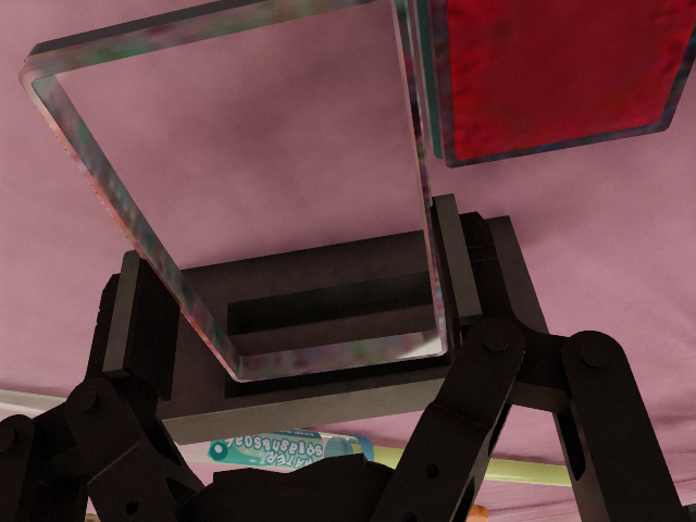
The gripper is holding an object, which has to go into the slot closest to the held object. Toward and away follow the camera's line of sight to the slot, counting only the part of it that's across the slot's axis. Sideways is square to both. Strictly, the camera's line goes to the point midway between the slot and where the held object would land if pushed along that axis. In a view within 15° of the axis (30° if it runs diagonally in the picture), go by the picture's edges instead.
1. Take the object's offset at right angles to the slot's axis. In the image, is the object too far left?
No

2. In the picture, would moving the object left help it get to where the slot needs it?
Yes

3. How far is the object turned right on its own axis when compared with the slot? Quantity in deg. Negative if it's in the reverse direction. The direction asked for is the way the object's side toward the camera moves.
-1

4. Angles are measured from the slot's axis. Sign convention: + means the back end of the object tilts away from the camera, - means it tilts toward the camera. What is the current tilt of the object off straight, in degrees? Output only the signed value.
+5

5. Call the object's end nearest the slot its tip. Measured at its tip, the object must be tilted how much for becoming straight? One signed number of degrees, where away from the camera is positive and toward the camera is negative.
+5°

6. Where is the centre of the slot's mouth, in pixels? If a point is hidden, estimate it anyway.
(334, 363)

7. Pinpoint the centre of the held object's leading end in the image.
(339, 358)

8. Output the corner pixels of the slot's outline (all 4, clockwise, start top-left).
(225, 360), (443, 327), (452, 365), (223, 399)

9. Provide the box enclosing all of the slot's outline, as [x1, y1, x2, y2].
[223, 327, 452, 399]

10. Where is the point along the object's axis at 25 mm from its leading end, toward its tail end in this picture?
(326, 319)

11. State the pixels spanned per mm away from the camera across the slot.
2.5

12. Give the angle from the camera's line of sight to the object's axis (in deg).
32

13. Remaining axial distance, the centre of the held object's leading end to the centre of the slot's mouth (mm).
3 mm

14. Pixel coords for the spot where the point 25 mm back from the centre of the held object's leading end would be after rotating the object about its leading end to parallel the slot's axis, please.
(326, 324)

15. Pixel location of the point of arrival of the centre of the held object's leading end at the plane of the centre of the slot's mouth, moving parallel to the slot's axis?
(340, 361)
